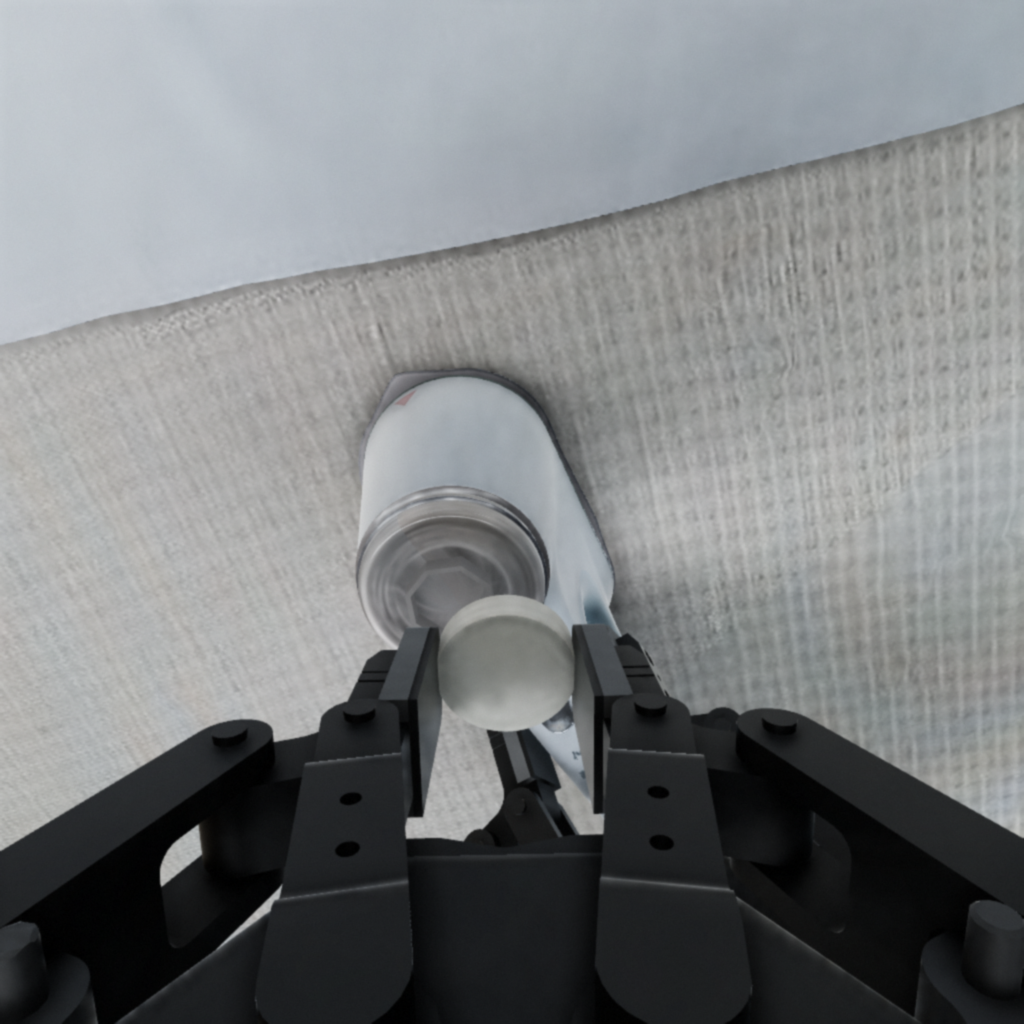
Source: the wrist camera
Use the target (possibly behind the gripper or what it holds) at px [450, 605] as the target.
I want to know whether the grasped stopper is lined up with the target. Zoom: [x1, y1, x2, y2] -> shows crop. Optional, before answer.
[330, 440, 660, 770]
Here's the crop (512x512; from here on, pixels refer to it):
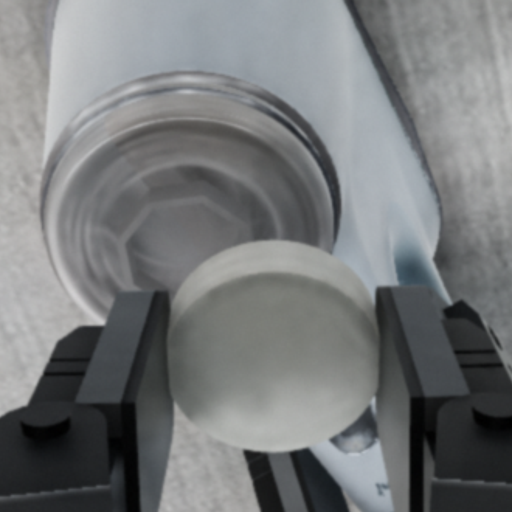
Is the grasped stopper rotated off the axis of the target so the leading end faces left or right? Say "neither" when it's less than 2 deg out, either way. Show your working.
Leading end at (273, 331)
10 mm back along its center line: (273, 374)
If it were straight, that would be at (274, 375)
The difference has a component of 0.5 px left
At about 7.38 px/mm, that's 0.5 / 7.38 = 0.1 mm
Its tail end leans asin(0.1 / 10) = 1° that way, so its leading end points right
Answer: neither
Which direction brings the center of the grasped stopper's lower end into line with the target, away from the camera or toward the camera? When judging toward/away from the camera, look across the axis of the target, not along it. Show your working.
Leading end at (273, 331), target at (186, 257)
Gap along the axis ≈ 34.8 mm
Pushed straight on, it lands at (269, 213)
Its miss has a component of 46.5 px toward the camera
Scale that way ≈ 5.03 px/mm
Offset = 46.5 / 5.03 = 9.2 mm
Answer: Away
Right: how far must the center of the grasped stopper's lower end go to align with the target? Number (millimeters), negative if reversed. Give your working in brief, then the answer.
Leading end at (273, 331), target at (186, 257)
Gap along the axis ≈ 34.8 mm
Pushed straight on, it lands at (269, 213)
Its miss has a component of 80.9 px right
Scale that way ≈ 5.79 px/mm
Offset = 80.9 / 5.79 = 14.0 mm
Answer: -14.0
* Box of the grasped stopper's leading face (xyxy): [167, 240, 377, 416]
